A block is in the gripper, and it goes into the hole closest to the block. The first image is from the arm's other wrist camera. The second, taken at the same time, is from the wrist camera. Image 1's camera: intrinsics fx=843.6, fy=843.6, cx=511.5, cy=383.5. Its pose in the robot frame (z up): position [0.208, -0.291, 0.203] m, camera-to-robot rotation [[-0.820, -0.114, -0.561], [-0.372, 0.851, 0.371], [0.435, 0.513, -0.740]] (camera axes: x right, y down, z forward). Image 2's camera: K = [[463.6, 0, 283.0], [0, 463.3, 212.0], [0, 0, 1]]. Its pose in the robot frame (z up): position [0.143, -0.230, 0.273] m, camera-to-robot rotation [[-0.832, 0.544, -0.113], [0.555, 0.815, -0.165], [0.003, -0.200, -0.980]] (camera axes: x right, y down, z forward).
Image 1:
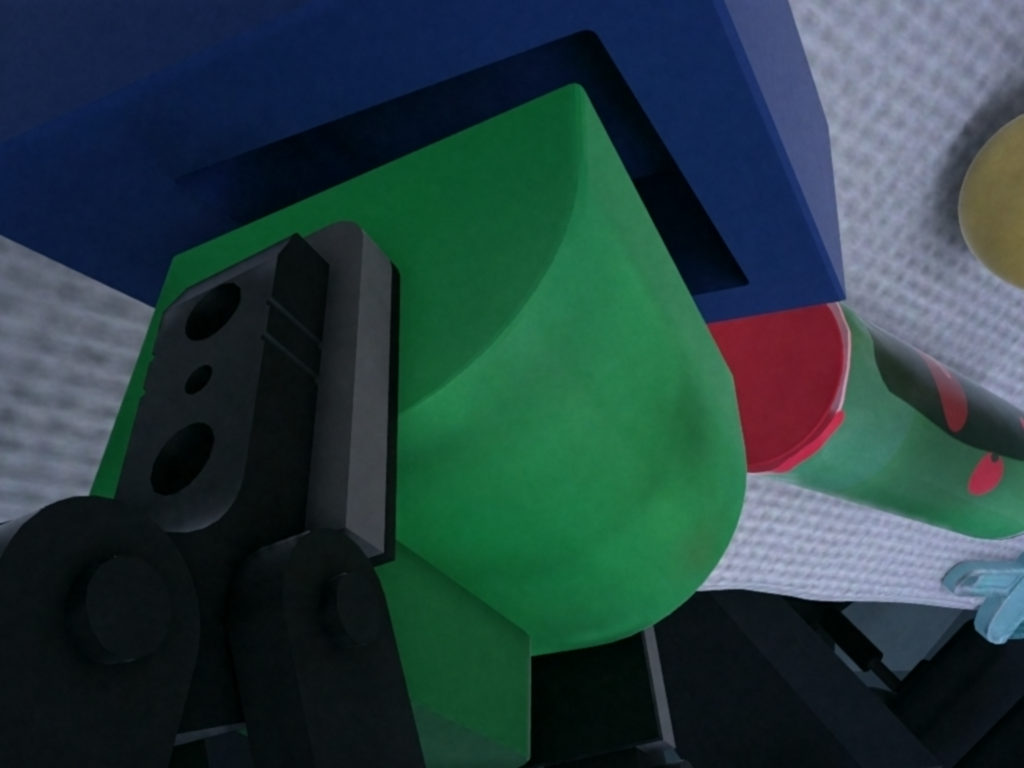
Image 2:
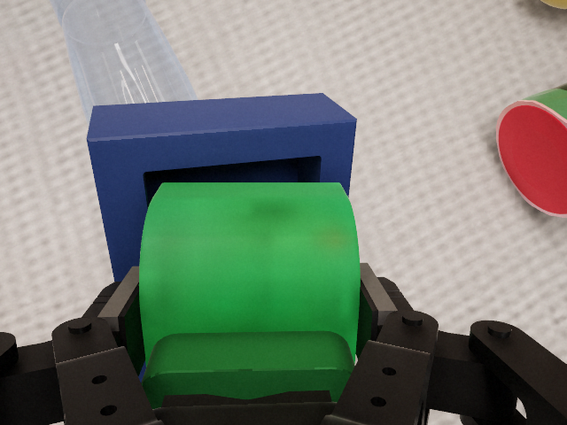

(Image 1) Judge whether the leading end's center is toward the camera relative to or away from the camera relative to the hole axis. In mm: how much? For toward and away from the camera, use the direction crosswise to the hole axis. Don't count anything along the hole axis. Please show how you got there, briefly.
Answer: Image 1: leading end at (474, 324), hole at (485, 236)
Image 2: leading end at (252, 263), hole at (238, 239)
Let g be the gap along the axis, d the offset away from image 1's camera, and s the offset to the right in image 1
s ≈ -0.8 mm
In image 1 it looks 13.0 mm out along the axis: 0.87 g + 0.5 d = 13.0
In image 2 it looks 1.7 mm across the axis (right is positive): 0.66 d + 0.75 s = 1.7
Solving: g = 12.9 mm, d = 3.5 mm
=> Away, 3.5 mm

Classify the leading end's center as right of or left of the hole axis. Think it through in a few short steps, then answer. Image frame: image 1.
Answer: Leading end at (474, 324), hole at (485, 236)
Gap along the axis ≈ 13.0 mm
Pushed straight in, it lands at (479, 247)
Its miss has a component of 5.4 px left
Scale that way ≈ 6.5 px/mm
Offset = 5.4 / 6.5 = 0.8 mm
=> Left

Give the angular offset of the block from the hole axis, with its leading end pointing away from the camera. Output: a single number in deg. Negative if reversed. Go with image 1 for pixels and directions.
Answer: 16

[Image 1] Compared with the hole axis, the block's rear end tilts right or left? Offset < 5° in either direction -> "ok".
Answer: ok

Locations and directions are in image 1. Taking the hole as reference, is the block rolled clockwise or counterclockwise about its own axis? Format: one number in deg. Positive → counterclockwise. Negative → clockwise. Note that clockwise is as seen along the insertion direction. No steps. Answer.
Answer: -1

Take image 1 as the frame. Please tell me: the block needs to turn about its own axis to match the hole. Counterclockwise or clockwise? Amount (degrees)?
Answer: Counterclockwise, 1°
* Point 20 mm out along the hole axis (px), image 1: (477, 358)
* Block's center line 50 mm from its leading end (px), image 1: (454, 655)
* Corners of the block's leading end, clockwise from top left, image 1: (169, 258), (579, 79), (734, 379), (413, 465)
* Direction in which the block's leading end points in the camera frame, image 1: [0.02, -0.81, 0.59]
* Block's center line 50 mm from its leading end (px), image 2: (251, 349)
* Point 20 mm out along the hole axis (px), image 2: (250, 269)
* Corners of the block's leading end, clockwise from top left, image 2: (160, 182), (341, 182), (331, 332), (173, 335)
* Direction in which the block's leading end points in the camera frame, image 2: [-0.05, -0.36, 0.93]
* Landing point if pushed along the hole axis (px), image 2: (245, 244)

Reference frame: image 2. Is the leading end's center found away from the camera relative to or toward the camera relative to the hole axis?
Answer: Away

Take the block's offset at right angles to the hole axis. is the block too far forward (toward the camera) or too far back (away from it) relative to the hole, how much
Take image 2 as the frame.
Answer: too far back, 3.2 mm
